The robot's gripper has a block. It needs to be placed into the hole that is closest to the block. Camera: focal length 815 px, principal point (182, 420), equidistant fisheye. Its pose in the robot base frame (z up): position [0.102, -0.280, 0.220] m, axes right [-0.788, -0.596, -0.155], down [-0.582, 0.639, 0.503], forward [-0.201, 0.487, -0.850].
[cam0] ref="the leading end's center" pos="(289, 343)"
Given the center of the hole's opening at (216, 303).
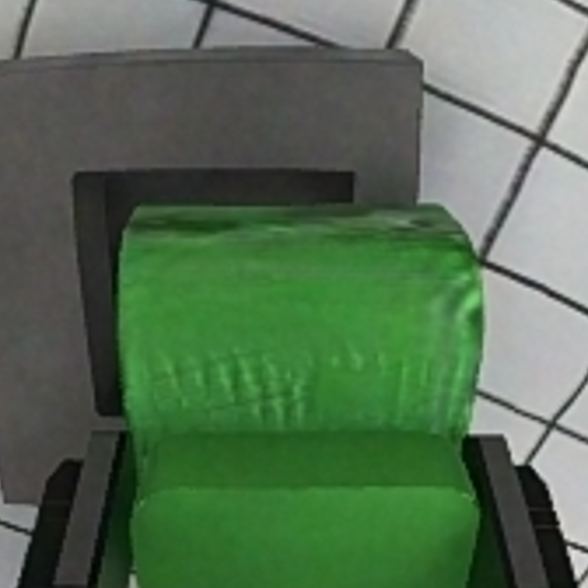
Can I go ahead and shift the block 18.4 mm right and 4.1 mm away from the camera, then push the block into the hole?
Not yet. That move goes the wrong way. Swing the block's back end 4° left, pivoting on its leading end. Move the block 18.4 mm left and 4.1 mm away from the camera. Then slide it straight in.
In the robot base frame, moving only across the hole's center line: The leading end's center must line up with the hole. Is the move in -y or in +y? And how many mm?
+y, 12.5 mm
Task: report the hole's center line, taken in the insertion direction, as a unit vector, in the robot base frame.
[0.00, 0.00, -1.00]
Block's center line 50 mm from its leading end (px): (299, 466)
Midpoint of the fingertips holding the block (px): (298, 476)
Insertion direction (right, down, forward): [0.15, -0.50, 0.85]
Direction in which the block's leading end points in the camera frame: [0.08, -0.49, 0.87]
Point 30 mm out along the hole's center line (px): (199, 356)
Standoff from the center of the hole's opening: 23.3 mm
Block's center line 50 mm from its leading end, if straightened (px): (277, 471)
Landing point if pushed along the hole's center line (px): (293, 303)
